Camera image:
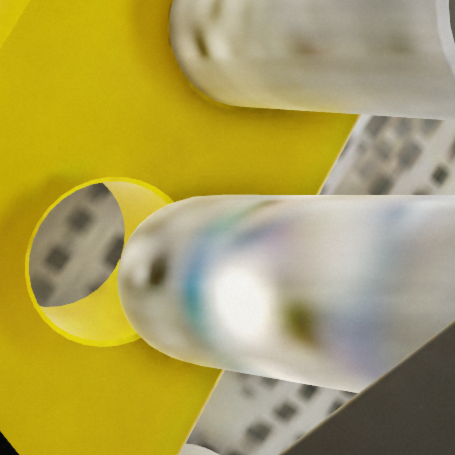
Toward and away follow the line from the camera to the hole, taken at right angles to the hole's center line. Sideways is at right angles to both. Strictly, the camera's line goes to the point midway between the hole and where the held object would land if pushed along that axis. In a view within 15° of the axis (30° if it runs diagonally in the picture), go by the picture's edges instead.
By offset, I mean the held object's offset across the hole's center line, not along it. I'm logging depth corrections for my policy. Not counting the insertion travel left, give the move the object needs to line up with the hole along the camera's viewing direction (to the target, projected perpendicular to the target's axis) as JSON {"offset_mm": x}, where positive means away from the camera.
{"offset_mm": -3.4}
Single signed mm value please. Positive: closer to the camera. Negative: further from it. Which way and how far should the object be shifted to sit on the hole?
3.4
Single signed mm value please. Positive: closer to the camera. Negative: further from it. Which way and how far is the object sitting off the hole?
-3.4
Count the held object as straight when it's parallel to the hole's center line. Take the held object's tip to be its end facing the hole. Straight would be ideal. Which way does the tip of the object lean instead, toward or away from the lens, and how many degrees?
Toward the lens, 7.3°
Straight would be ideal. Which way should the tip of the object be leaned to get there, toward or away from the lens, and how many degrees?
Away from the lens, 7.3°
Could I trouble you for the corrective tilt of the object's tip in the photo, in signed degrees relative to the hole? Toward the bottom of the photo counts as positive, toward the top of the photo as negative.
-10.1°
